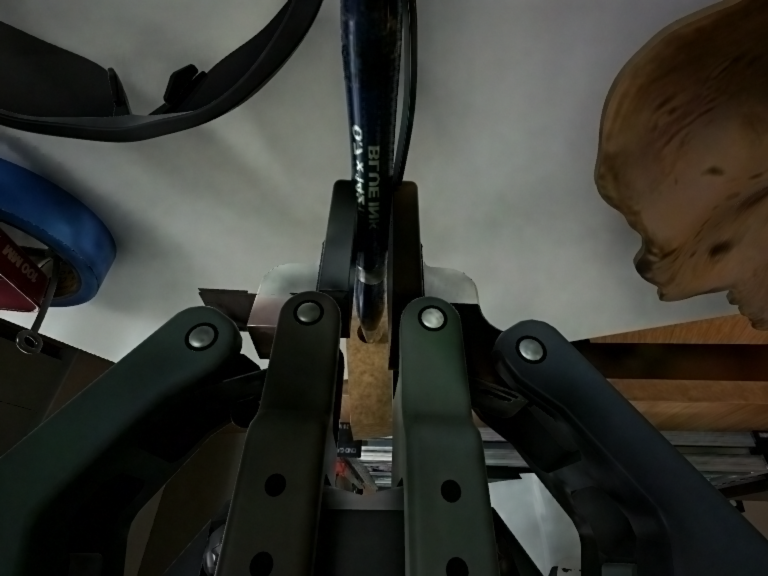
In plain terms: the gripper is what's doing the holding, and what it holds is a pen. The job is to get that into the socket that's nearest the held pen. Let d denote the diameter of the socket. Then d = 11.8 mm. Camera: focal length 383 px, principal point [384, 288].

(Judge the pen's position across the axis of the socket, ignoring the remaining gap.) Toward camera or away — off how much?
7 mm toward the camera.
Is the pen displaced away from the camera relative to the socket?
No
